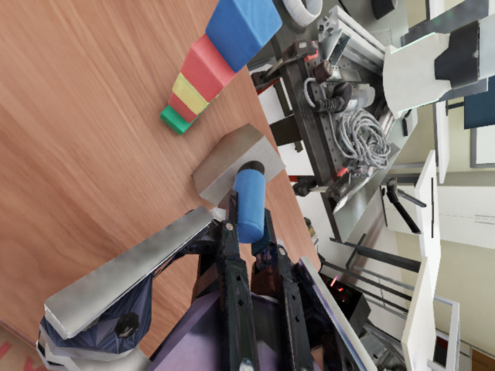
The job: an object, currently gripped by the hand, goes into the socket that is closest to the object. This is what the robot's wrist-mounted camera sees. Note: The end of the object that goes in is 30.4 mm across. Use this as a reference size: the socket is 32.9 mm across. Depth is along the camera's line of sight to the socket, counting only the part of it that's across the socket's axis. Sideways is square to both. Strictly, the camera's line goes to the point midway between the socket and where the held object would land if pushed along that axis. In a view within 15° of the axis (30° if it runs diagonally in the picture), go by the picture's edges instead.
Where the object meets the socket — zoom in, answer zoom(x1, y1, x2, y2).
zoom(190, 120, 330, 260)
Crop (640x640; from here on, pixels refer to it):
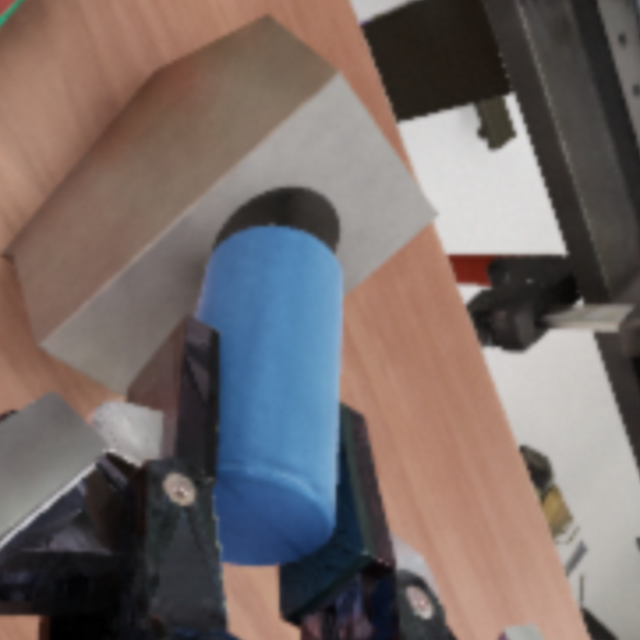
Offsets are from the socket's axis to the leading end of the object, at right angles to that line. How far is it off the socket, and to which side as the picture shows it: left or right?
4.2 mm to the left
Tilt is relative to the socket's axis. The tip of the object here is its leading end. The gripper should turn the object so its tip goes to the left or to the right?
So the tip goes to the left.
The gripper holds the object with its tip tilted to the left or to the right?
The tip is tilted to the right.
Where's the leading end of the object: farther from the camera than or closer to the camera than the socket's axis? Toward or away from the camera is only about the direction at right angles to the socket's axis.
closer
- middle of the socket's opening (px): (276, 249)
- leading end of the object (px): (274, 278)
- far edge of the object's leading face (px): (302, 324)
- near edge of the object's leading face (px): (243, 226)
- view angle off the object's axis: 41°
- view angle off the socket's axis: 41°
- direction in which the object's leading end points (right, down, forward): [0.09, -0.67, 0.73]
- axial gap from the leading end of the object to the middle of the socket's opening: 10.7 mm
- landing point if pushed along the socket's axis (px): (256, 252)
